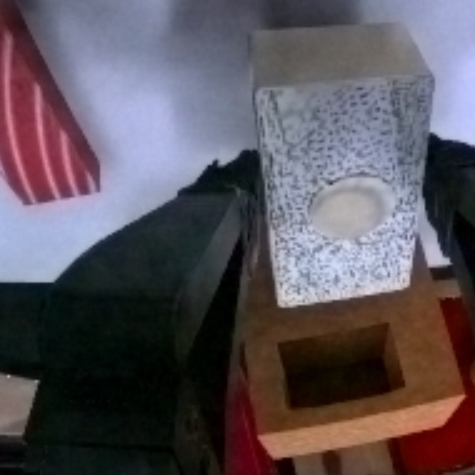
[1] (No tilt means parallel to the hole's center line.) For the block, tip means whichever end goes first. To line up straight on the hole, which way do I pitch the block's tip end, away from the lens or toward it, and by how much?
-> Away from the lens, 12°
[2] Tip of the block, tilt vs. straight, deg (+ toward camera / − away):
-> 12°
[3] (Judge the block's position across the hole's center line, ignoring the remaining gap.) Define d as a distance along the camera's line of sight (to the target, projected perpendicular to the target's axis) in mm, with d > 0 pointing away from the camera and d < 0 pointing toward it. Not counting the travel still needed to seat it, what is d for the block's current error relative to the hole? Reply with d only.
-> 19.9
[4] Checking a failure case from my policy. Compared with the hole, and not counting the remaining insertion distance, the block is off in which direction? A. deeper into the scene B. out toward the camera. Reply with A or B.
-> A
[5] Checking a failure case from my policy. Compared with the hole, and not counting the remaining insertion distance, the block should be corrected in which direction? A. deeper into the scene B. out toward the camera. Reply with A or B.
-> B
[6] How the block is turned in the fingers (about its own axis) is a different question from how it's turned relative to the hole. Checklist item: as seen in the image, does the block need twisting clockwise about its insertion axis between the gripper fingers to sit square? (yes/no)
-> Yes
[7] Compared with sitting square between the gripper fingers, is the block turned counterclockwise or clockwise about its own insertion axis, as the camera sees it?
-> Counterclockwise
